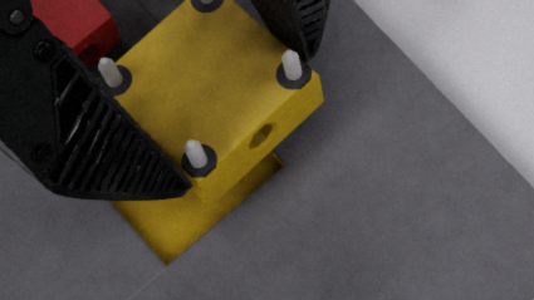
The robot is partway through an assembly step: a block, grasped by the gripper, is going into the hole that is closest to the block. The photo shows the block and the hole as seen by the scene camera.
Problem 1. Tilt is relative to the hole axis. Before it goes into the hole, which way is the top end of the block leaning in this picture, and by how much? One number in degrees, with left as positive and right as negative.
4°
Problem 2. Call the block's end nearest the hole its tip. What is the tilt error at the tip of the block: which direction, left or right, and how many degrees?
Right, 4°
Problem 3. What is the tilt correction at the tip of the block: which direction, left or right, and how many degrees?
Left, 4°
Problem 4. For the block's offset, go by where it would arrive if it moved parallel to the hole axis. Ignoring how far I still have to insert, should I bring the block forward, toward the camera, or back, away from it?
I should bring it forward.
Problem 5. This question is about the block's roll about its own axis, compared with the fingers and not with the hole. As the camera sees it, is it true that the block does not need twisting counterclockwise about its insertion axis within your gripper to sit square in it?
No
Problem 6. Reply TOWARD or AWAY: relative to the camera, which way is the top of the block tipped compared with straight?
AWAY
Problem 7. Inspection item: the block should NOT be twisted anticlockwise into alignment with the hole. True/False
True
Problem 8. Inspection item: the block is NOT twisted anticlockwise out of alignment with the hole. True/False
False
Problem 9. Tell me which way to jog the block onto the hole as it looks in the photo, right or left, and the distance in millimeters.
Left, 15.7 millimeters
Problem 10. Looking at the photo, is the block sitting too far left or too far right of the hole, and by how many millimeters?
Too far right, 15.7 mm
